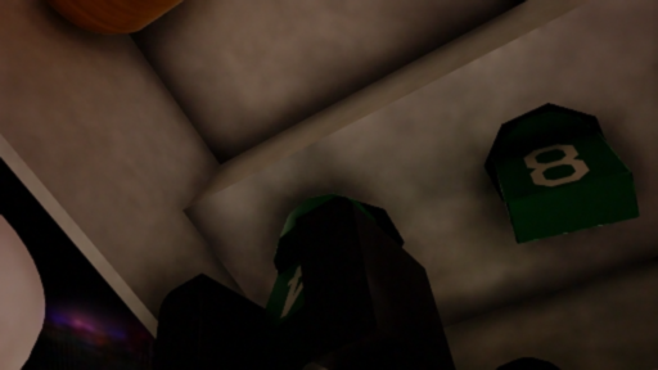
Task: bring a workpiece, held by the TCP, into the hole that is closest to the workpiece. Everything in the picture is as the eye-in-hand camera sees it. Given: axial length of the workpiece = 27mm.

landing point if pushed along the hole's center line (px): [336, 221]
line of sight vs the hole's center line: 33 degrees
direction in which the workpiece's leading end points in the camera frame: [0.13, -0.42, 0.90]
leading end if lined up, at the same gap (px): [348, 253]

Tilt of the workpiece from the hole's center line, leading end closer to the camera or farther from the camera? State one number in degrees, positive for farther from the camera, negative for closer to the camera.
2

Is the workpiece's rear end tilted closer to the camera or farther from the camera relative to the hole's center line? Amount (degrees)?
2 degrees closer
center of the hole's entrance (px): [351, 243]
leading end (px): [333, 230]

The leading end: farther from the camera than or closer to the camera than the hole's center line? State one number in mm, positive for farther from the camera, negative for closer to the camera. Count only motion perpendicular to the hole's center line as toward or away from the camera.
-3.8

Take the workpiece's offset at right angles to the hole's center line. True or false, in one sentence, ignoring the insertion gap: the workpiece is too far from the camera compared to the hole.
False, it is not too far from the camera.
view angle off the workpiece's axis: 30 degrees
